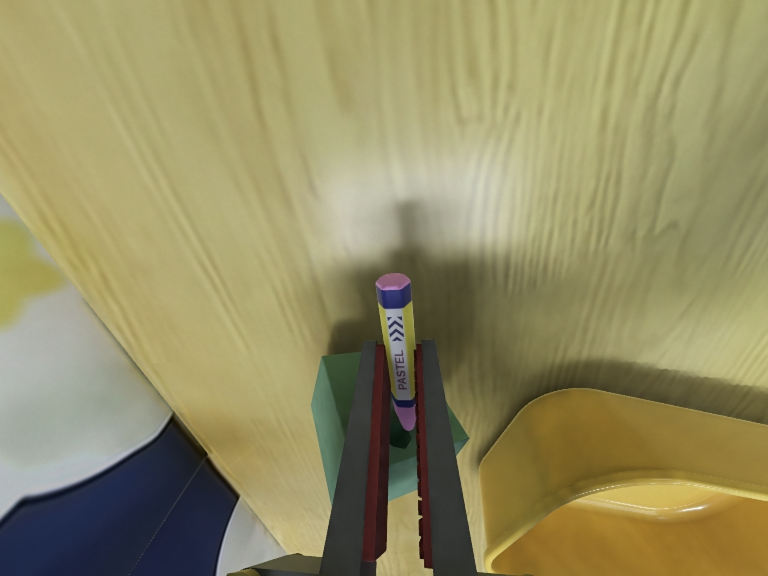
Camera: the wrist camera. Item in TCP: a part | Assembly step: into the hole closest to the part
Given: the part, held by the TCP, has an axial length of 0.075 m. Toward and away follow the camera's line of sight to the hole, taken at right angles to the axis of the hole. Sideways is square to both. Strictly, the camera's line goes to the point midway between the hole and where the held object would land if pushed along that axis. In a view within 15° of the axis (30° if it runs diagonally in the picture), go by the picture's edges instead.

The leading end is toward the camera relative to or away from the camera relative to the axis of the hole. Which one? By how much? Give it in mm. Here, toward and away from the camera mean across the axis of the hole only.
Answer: Away, 4.5 mm
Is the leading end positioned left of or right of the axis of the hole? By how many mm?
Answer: Right, 2.0 mm
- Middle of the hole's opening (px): (398, 435)
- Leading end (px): (408, 426)
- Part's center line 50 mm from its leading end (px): (399, 339)
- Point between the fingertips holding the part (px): (401, 362)
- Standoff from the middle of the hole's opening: 3.3 mm
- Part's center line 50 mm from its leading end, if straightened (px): (451, 346)
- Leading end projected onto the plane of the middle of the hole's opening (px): (406, 430)
